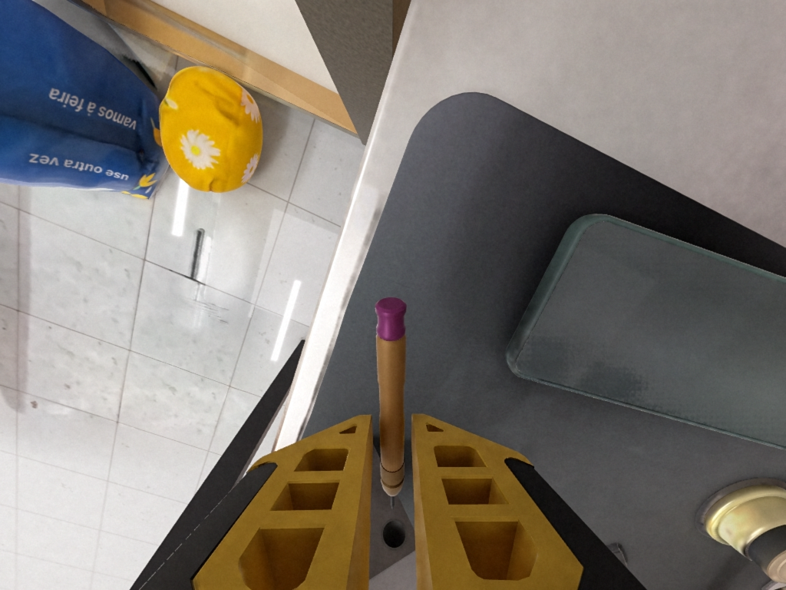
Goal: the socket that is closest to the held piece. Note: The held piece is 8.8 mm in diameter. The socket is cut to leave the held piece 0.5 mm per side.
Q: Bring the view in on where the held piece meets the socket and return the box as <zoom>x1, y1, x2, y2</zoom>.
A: <zoom>290, 440, 440, 590</zoom>
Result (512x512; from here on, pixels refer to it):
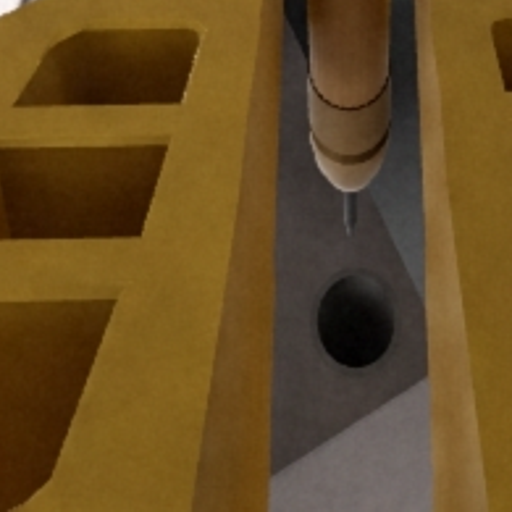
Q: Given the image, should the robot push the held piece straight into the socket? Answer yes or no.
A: No. Tilt the held piece's rear end 8 degrees to the far side, pivoting on its leading end. Shift the held piece 0.6 mm to the near side. Then push it straight in.
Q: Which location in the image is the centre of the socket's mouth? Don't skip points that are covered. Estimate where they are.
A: [356, 319]
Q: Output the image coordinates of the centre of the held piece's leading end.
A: [350, 234]
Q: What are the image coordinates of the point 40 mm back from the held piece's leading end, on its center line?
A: [349, 24]
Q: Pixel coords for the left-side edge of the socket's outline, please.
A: [317, 320]
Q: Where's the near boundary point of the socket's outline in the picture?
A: [356, 367]
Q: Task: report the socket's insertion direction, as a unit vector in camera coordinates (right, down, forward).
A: [0.01, 0.95, 0.32]
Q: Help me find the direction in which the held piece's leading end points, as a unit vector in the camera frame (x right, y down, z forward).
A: [0.00, 0.90, 0.45]
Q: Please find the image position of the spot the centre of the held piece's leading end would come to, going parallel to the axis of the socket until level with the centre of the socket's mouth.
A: [352, 313]
